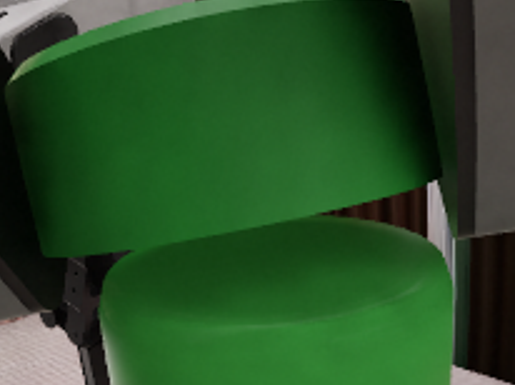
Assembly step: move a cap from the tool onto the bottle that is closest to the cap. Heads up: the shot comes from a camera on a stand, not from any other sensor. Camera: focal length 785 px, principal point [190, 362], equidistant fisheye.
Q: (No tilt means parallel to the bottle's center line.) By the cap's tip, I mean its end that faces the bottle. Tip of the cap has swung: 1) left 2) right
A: 2

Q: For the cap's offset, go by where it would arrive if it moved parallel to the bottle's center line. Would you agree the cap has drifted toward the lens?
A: No

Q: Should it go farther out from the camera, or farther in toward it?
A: Farther in toward the camera, 5 mm.

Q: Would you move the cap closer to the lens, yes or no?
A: Yes

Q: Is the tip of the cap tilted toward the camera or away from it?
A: toward

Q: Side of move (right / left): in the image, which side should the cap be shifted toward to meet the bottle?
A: Right

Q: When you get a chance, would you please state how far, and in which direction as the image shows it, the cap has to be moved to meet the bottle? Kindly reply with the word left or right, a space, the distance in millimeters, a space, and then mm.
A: right 3 mm
